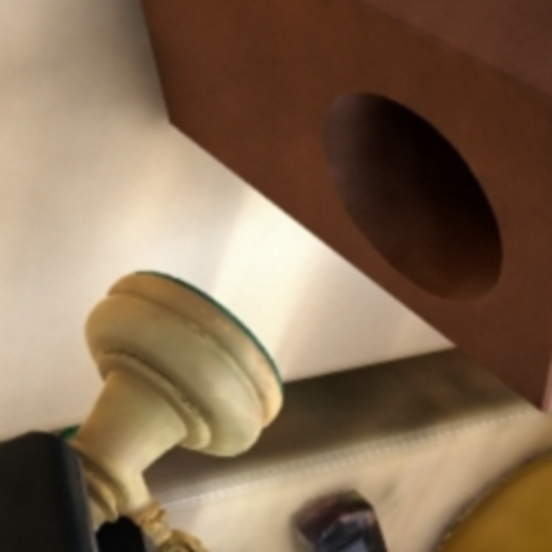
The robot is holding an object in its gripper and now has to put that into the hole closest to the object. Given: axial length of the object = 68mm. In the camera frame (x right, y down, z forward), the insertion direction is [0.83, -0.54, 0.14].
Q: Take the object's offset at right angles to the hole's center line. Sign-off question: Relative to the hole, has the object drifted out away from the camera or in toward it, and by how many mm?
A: Out away from the camera, 22.3 mm
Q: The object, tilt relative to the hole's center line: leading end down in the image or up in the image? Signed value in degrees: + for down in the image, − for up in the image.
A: -15
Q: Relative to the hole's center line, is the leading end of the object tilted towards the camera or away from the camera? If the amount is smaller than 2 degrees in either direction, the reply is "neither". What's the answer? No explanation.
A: Away
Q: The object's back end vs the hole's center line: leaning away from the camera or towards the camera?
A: Towards
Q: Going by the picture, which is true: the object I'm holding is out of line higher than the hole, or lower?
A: lower
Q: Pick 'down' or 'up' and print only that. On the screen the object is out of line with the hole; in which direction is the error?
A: down
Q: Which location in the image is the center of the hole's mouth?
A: (404, 198)
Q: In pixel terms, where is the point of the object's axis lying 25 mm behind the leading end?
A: (87, 473)
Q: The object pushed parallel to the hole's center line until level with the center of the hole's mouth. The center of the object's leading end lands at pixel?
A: (341, 246)
